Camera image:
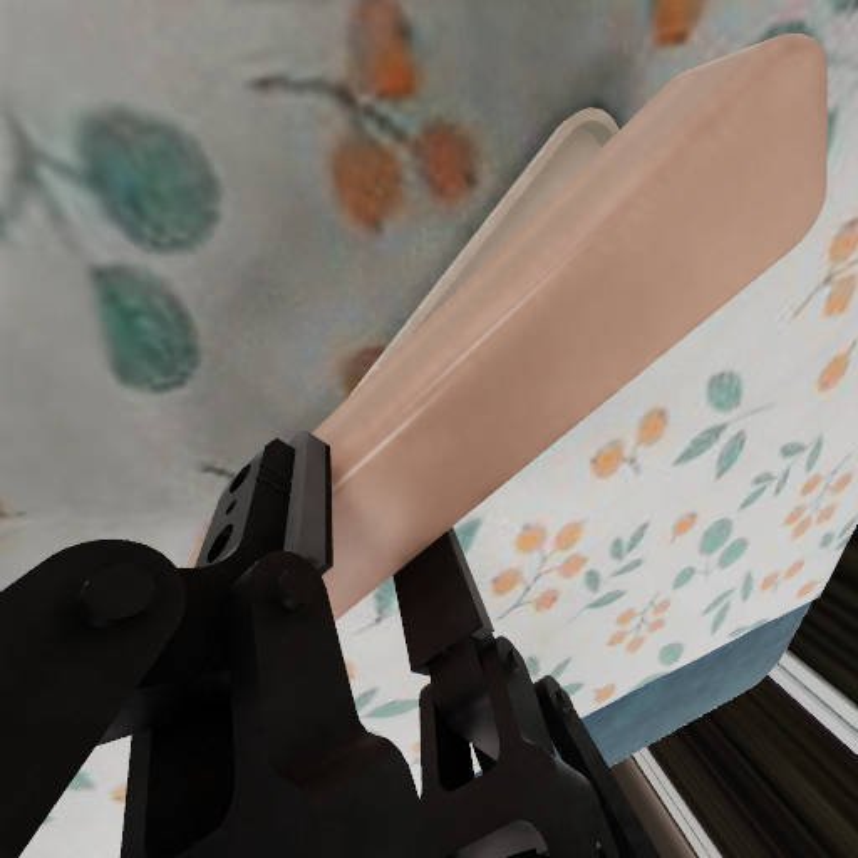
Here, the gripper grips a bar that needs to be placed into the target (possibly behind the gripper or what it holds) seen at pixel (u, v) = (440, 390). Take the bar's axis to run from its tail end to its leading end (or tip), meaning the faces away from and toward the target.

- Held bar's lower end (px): (437,406)
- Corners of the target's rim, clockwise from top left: (594,100), (653,217), (335,586), (238,554)
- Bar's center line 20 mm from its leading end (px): (459,443)
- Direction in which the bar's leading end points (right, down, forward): [-0.26, -0.52, 0.81]
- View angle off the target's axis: 27°
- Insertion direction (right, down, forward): [-0.29, -0.41, 0.86]
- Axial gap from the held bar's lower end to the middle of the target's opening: 24.4 mm
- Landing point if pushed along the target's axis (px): (416,382)
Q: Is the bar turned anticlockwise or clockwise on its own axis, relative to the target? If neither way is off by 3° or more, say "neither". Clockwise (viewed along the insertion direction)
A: Clockwise
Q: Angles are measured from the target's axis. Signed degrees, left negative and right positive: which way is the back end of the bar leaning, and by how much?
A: -2°
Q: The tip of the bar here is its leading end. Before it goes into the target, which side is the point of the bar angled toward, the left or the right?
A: It's angled toward the right.
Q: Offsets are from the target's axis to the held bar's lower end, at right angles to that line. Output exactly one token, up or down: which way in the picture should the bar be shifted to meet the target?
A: down
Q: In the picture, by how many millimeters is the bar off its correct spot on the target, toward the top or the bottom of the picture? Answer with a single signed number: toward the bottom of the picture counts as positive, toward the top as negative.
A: -4.1 mm
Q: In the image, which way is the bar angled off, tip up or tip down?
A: Tip up
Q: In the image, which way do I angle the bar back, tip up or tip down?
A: Tip down
